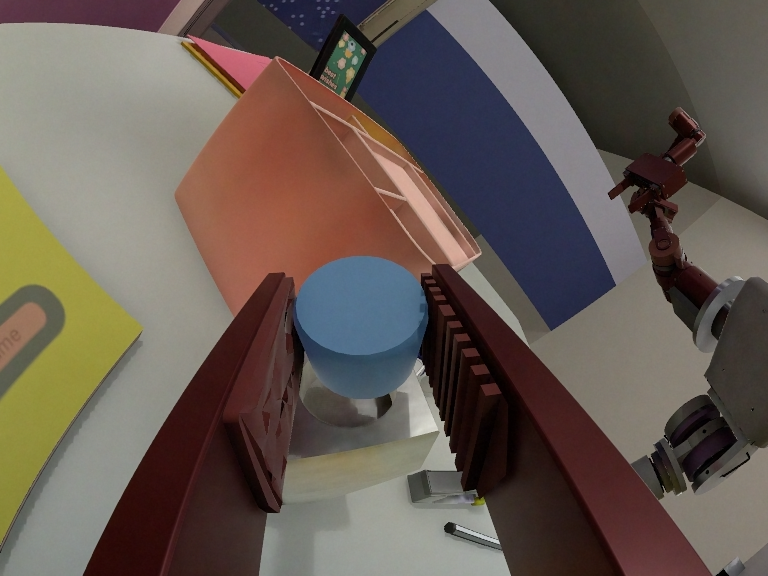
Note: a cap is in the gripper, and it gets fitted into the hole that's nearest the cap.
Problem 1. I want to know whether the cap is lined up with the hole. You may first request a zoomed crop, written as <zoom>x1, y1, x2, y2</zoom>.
<zoom>250, 250, 500, 500</zoom>
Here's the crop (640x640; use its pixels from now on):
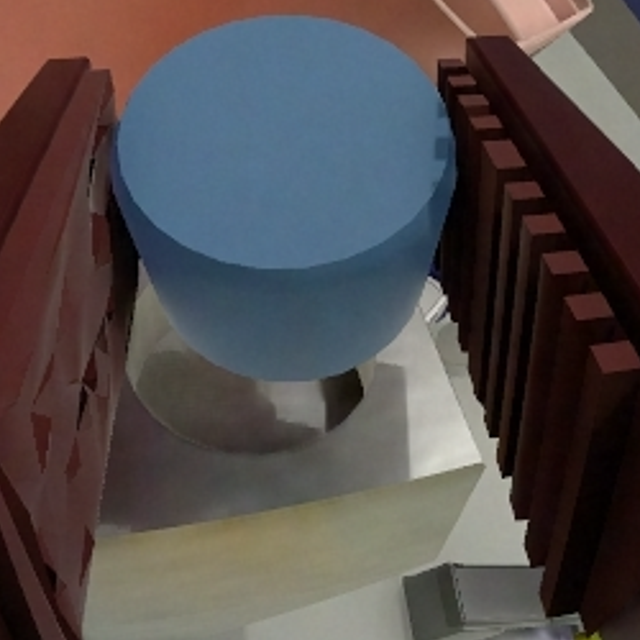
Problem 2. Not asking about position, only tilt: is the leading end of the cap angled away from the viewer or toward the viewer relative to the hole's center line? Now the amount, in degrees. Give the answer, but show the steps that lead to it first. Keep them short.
Leading end at x=290, y=268
20 mm back along its center line: x=283, y=134
If it were straight, that would be at x=300, y=115
The difference has a component of 18.8 px toward the viewer
At about 8.51 px/mm, that's 18.8 / 8.51 = 2.2 mm
Its back end leans asin(2.2 / 20) = 6° that way, so its leading end points away from the viewer
=> 6° away
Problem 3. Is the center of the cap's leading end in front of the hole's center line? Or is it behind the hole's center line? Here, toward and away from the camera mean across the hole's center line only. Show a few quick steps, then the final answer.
Leading end at x=290, y=268, hole at x=249, y=341
Gap along the axis ≈ 14.7 mm
Pushed straight in, it lands at x=284, y=350
Its miss has a component of 7.6 px toward the viewer
Scale that way ≈ 7.55 px/mm
Offset = 7.6 / 7.55 = 1.0 mm
=> in front
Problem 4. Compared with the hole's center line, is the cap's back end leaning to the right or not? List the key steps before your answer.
Leading end at x=290, y=268
20 mm back along its center line: x=283, y=134
If it were straight, that would be at x=300, y=115
The difference has a component of 16.8 px to the left
At about 12.57 px/mm, that's 16.8 / 12.57 = 1.3 mm
Its back end leans asin(1.3 / 20) = 4° that way, so its leading end points to the right
=> no
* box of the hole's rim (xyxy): [122, 244, 376, 454]
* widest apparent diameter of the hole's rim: 253 px
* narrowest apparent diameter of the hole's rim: 209 px
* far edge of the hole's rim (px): x=254, y=244
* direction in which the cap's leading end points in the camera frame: [-0.02, 0.68, 0.73]
